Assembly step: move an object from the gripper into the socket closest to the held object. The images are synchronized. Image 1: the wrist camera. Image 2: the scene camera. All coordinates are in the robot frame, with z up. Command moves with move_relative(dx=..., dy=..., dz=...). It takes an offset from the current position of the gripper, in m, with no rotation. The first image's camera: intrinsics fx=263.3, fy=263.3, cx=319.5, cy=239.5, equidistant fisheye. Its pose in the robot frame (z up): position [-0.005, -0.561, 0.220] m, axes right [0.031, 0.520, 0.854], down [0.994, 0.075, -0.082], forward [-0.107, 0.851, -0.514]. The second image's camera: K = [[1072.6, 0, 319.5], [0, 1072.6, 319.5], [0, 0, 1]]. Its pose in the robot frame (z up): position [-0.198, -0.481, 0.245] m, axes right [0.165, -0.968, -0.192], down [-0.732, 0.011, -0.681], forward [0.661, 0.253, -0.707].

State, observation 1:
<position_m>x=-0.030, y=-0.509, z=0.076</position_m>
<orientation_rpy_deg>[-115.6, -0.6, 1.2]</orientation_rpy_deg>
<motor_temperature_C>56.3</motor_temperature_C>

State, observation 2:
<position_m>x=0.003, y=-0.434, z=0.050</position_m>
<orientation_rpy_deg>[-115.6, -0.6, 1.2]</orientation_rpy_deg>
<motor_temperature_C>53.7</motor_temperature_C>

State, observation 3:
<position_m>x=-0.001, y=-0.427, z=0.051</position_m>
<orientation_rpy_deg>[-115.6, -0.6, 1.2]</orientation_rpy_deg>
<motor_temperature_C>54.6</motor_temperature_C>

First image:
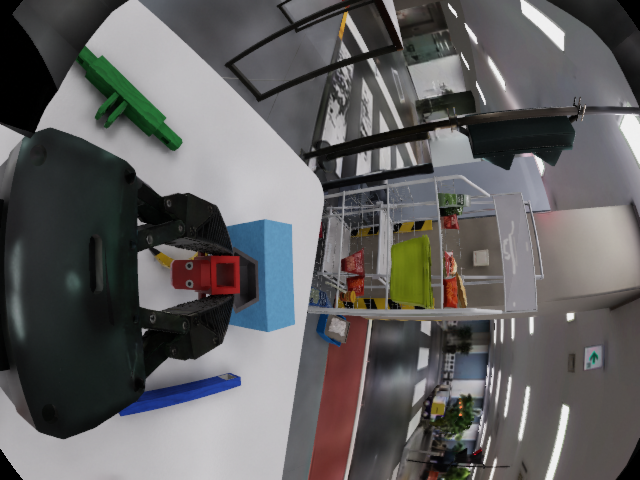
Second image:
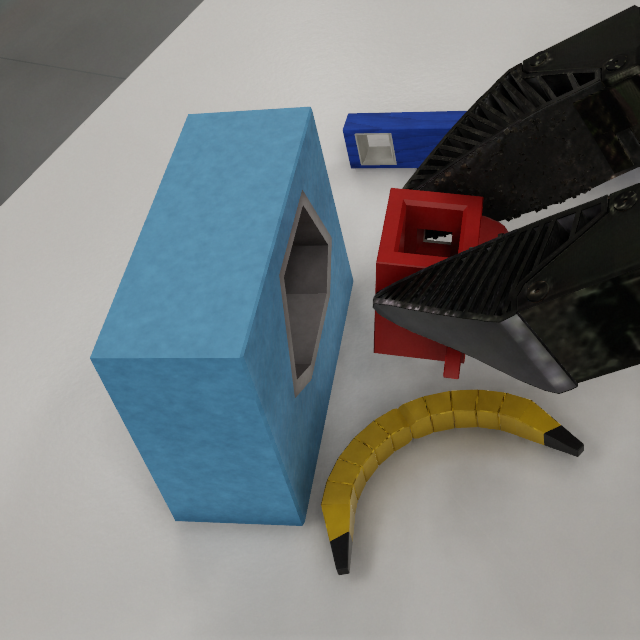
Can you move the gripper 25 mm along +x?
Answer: move_relative(dx=0.025, dy=0.000, dz=0.000)
